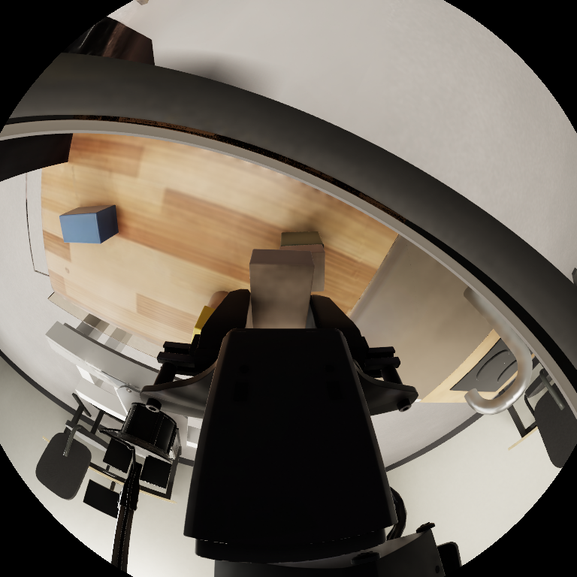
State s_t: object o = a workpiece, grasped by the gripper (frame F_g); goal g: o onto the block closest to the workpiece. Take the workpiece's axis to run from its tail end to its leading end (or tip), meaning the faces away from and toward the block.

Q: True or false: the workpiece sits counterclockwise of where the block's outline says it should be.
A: False.
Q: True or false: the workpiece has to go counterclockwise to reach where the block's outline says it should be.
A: True.
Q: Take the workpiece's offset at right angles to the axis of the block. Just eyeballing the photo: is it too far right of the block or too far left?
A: It's too far left.
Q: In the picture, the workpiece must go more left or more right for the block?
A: More right
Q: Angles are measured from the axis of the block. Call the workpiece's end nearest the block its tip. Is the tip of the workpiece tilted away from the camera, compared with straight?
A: No
